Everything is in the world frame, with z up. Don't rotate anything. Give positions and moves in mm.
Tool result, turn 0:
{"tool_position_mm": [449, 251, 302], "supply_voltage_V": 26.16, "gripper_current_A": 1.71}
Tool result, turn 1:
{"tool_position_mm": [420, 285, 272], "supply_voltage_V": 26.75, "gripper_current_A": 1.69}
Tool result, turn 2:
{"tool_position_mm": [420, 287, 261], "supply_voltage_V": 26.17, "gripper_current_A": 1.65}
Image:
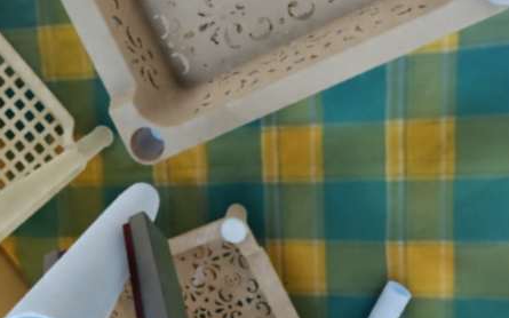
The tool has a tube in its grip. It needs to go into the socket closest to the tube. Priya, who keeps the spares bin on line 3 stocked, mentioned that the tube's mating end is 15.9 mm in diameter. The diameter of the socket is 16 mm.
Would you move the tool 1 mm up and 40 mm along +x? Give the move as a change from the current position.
[40, 0, 1]
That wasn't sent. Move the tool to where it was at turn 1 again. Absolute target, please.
[420, 285, 272]
